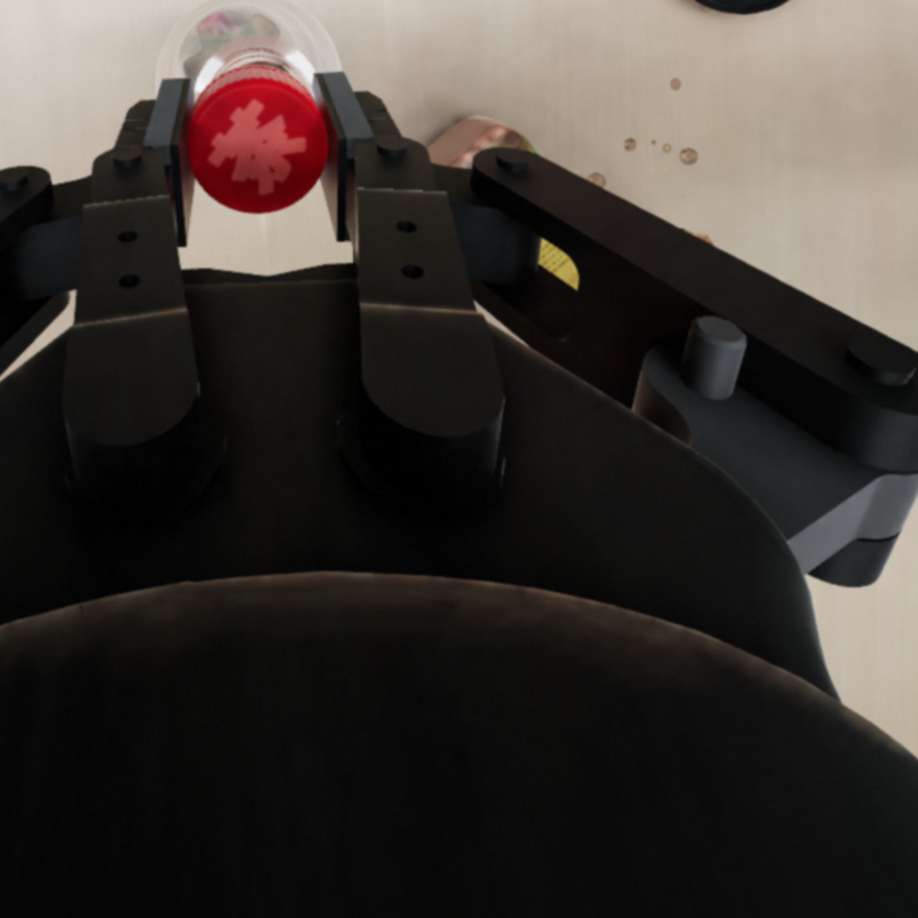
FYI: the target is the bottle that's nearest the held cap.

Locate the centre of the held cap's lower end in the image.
(255, 129)

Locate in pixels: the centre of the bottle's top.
(261, 108)

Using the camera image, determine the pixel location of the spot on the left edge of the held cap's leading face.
(189, 128)

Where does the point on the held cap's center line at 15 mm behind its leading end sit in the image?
(256, 148)

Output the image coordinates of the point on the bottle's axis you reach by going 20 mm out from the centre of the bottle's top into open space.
(267, 121)

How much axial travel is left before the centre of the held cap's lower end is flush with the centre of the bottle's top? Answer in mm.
Can't tell exactly from nearly end-on: roughly 0 to 16 mm. A look from the side would help.

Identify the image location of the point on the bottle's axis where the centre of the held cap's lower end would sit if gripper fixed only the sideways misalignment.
(262, 110)

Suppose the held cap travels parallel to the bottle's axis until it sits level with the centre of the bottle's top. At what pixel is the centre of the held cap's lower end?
(254, 127)

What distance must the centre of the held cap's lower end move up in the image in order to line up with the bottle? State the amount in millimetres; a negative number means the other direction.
4.3

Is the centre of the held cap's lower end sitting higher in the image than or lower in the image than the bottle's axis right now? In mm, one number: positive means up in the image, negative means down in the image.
-4.3

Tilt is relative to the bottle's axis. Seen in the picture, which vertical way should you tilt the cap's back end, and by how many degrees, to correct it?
Up, 6°

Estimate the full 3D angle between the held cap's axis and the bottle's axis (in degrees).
6°
